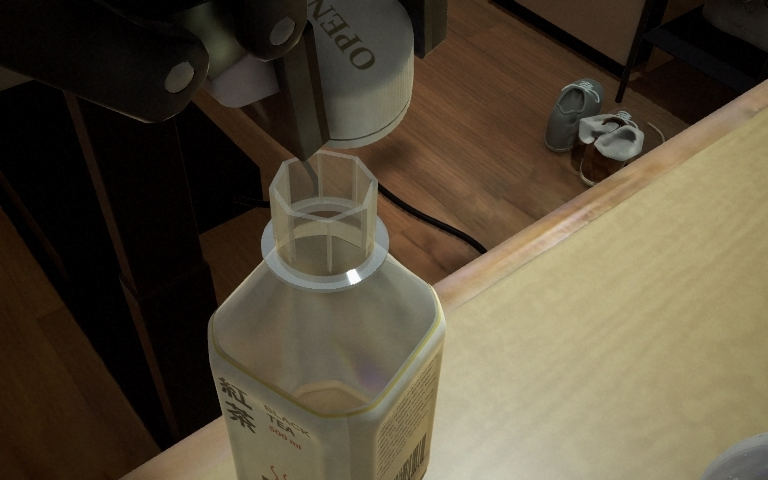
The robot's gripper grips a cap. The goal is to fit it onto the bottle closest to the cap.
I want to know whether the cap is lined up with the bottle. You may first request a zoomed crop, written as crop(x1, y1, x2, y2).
crop(180, 0, 490, 310)
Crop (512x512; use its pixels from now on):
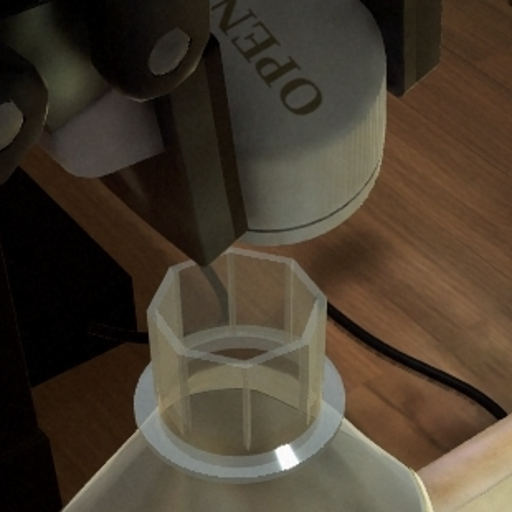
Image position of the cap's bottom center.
(270, 146)
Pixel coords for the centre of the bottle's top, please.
(238, 304)
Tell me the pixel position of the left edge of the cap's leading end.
(155, 148)
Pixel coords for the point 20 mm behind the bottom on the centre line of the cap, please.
(265, 58)
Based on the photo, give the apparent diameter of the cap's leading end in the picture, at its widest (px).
226 px
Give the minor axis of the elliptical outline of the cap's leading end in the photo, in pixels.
195 px
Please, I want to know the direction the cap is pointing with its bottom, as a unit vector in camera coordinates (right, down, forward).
[-0.02, 0.36, 0.93]
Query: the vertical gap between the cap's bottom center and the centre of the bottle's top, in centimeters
2.1 cm
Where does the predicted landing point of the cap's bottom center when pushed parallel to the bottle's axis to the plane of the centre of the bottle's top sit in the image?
(270, 262)
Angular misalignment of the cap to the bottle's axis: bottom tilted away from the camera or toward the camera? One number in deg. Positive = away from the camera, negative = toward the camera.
22
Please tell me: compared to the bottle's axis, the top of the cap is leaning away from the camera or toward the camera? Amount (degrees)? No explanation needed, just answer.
Toward, 22°
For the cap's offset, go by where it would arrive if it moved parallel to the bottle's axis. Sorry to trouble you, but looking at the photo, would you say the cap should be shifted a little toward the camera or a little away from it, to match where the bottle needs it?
toward
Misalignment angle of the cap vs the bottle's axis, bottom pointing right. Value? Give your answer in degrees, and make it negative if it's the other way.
2
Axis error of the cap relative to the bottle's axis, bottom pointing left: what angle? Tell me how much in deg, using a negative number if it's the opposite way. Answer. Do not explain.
-2
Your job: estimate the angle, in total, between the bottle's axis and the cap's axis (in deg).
22°
